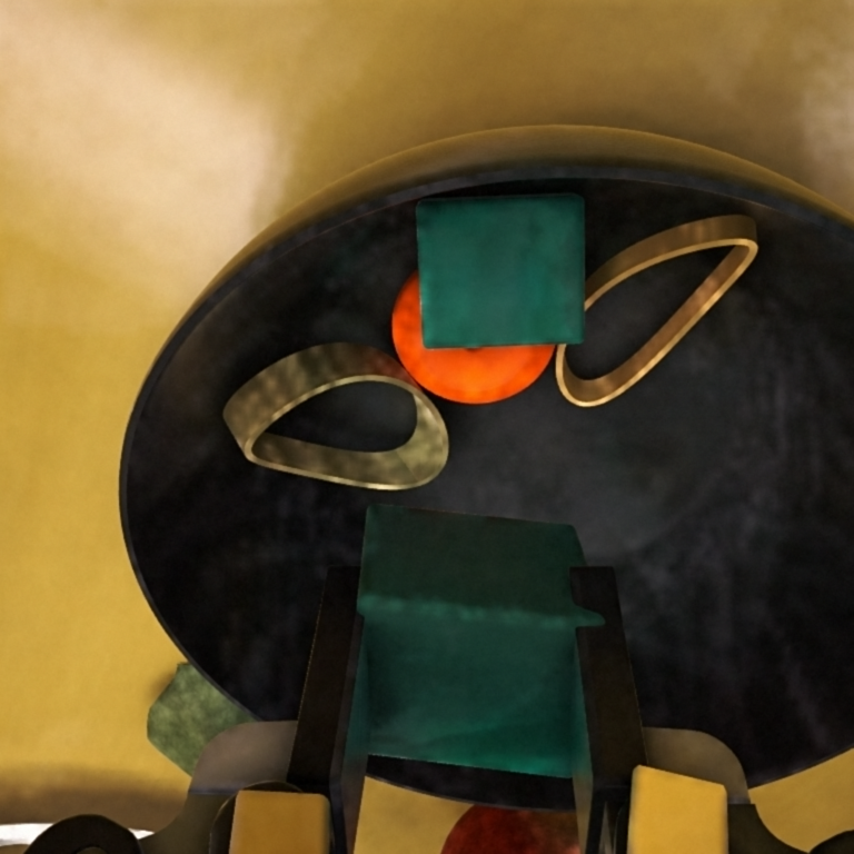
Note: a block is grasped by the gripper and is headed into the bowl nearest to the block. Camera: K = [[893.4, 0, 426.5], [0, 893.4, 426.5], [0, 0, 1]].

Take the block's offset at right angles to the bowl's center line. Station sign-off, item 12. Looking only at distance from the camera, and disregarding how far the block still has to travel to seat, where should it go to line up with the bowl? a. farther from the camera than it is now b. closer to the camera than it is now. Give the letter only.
a
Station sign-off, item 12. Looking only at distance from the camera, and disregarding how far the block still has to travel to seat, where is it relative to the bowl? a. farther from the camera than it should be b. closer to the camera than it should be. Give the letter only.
b
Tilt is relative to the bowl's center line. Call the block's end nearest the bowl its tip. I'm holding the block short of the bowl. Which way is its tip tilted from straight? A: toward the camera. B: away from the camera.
B
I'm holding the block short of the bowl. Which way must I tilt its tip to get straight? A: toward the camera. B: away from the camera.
A
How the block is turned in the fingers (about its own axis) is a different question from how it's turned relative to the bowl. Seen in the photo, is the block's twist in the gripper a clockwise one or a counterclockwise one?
It's a clockwise twist.
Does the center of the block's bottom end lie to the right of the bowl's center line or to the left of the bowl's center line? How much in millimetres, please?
Left, 16.0 mm
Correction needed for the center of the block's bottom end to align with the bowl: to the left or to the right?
Right
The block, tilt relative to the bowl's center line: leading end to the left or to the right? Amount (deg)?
0°
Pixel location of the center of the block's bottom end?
(462, 583)
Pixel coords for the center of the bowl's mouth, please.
(548, 582)
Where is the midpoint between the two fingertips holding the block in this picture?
(468, 607)
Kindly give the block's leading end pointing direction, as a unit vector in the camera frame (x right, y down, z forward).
[0.09, -0.42, 0.90]
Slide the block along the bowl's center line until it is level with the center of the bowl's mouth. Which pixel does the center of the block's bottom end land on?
(466, 533)
